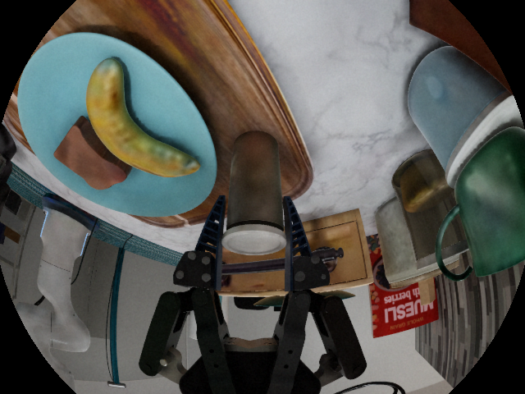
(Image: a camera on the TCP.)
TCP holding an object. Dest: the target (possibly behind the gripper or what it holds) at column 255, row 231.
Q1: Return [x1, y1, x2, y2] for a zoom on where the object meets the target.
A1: [210, 200, 320, 310]
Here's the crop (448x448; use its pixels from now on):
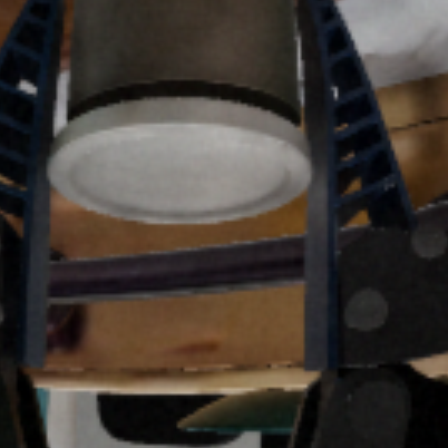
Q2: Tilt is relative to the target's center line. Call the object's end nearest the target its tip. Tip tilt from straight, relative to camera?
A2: 5° away from the camera.
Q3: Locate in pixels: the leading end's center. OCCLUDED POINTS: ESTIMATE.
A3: [180, 155]
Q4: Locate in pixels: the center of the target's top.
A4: [183, 128]
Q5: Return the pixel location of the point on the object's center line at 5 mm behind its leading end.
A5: [179, 184]
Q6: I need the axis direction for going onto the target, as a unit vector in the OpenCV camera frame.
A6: [-0.01, -0.86, 0.51]
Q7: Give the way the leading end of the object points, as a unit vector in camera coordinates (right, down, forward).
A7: [-0.01, -0.81, 0.59]
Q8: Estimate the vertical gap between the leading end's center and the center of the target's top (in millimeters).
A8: 4.6 mm
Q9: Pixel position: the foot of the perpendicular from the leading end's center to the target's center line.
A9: [183, 155]
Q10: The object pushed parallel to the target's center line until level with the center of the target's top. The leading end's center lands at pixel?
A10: [180, 129]
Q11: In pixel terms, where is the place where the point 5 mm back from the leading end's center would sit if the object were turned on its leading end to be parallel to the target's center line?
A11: [180, 184]
